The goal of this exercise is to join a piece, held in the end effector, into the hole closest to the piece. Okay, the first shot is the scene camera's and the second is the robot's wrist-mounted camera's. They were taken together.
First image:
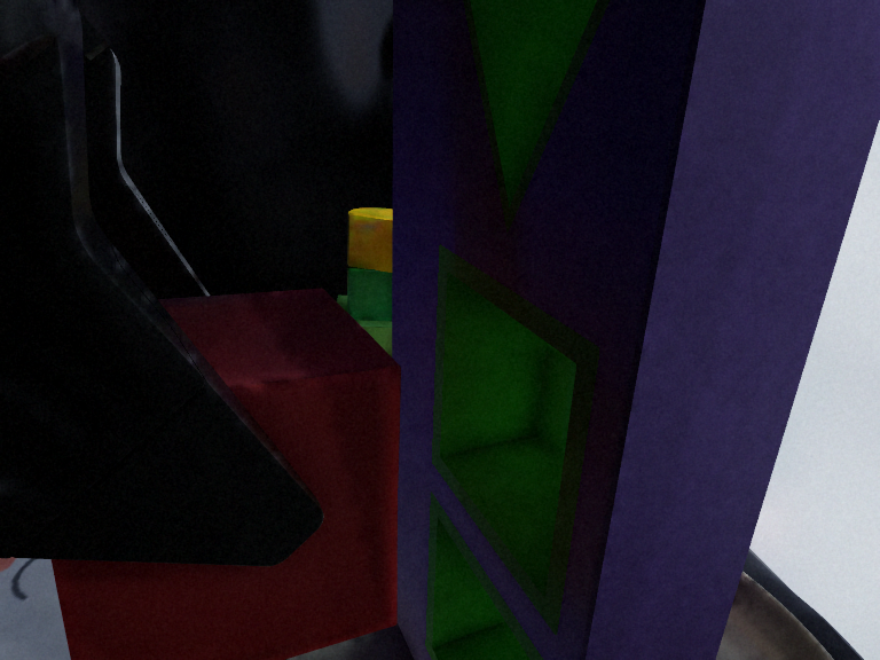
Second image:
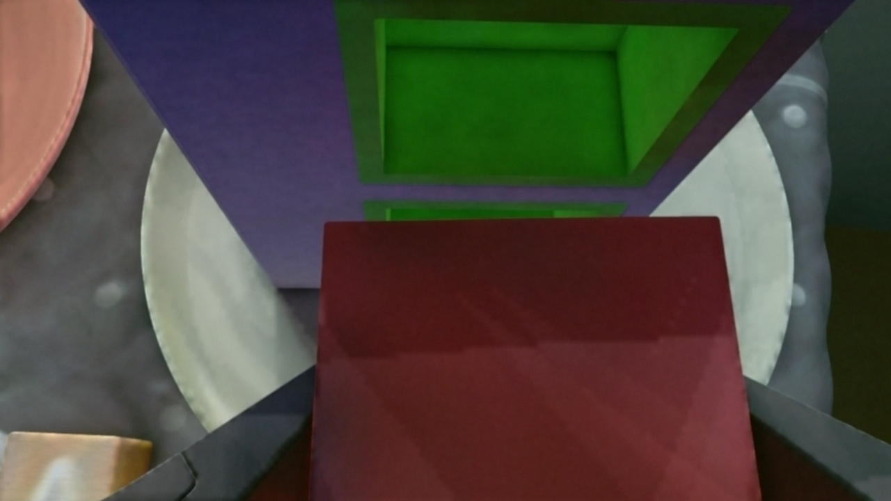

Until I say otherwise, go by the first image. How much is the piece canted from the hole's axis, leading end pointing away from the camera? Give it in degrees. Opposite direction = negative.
0.8

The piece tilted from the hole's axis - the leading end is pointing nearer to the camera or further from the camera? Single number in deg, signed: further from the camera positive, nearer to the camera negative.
0.8

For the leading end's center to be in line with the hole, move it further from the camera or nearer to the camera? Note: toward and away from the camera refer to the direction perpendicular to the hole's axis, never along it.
Nearer

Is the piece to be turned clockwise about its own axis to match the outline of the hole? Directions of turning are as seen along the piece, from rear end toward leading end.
Yes

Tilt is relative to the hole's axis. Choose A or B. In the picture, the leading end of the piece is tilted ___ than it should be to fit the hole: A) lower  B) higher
A

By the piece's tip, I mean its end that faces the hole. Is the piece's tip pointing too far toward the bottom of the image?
Yes
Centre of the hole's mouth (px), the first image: [492, 421]
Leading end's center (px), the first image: [357, 438]
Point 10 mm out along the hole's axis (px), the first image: [450, 431]
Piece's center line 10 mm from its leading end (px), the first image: [308, 447]
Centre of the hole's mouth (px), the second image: [528, 114]
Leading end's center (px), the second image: [508, 276]
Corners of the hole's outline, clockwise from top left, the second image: [373, 18], [740, 27], [627, 177], [383, 174]
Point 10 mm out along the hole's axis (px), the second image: [530, 169]
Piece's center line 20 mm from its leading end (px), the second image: [513, 405]
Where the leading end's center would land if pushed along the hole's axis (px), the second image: [502, 114]
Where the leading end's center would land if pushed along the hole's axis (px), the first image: [482, 411]
